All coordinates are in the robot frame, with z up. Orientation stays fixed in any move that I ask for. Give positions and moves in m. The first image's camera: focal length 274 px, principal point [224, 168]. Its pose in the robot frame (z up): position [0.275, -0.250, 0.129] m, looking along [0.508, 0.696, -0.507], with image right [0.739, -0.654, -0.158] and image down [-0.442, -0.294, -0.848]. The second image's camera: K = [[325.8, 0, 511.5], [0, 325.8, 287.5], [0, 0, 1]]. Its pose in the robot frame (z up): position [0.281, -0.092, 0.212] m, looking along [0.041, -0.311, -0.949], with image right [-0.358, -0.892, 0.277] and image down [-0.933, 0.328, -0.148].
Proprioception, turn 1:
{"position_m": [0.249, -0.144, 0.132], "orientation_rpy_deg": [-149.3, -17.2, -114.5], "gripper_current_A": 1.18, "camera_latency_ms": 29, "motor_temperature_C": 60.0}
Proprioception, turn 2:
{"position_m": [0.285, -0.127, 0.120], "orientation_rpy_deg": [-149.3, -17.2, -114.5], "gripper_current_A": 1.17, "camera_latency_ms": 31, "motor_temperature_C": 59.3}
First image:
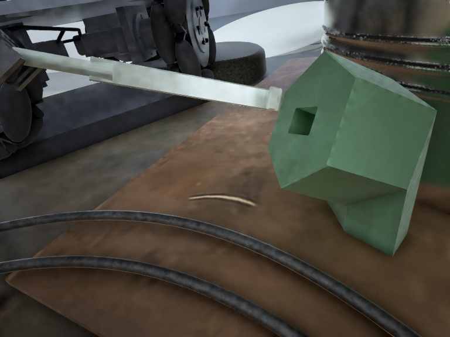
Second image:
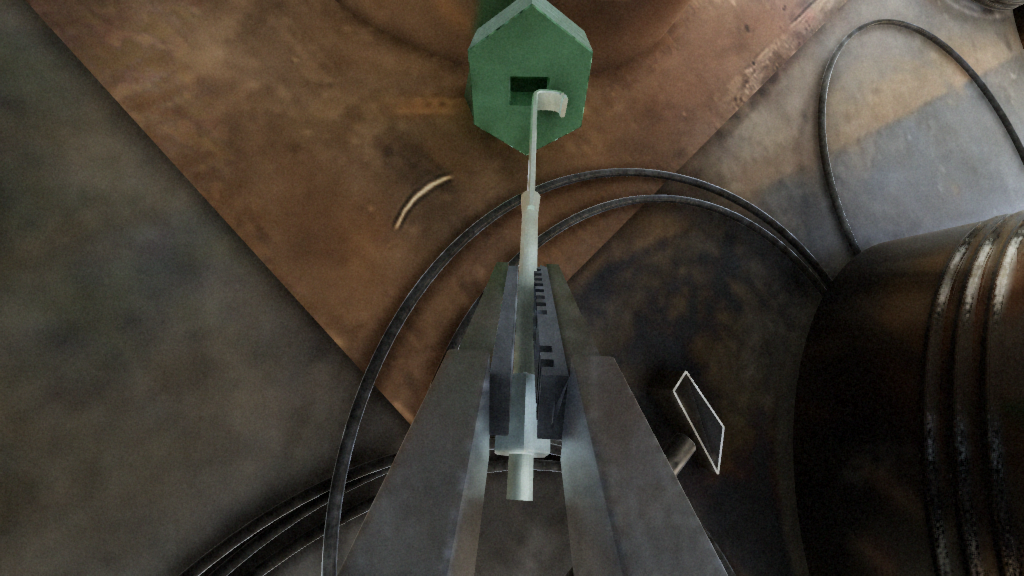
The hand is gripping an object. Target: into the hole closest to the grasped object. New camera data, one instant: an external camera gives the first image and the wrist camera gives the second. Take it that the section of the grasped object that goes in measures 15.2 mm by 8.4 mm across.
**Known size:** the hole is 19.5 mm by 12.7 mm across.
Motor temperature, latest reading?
59.3 C
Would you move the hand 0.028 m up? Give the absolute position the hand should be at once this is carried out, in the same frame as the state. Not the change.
[0.285, -0.127, 0.148]
